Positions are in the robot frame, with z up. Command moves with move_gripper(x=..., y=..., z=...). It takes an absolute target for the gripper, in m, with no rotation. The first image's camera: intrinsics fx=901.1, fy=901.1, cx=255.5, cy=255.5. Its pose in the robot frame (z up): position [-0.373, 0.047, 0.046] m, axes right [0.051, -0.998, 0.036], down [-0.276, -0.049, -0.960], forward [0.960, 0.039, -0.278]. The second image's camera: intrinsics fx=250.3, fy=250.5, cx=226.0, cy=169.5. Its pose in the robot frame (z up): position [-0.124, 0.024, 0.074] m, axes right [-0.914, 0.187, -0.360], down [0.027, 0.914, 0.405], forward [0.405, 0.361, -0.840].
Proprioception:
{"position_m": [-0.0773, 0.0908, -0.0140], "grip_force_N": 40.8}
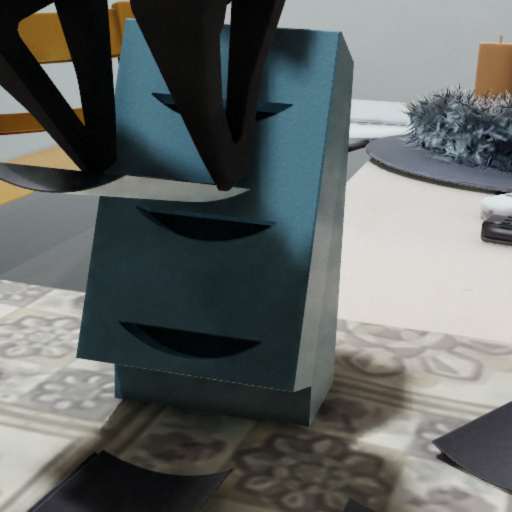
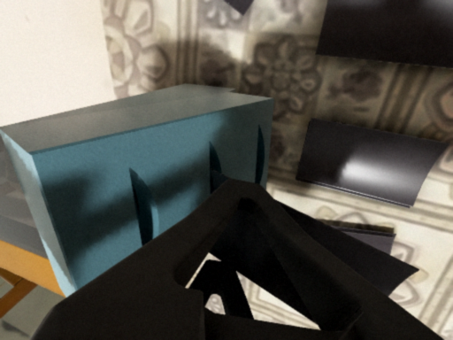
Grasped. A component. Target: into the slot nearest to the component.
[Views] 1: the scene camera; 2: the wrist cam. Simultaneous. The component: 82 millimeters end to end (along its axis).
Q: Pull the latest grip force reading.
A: 40.8 N

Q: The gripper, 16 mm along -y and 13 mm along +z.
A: move_gripper(x=-0.0773, y=0.0748, z=-0.0010)

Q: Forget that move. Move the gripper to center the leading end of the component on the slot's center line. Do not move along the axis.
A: move_gripper(x=-0.0824, y=0.0852, z=-0.0247)
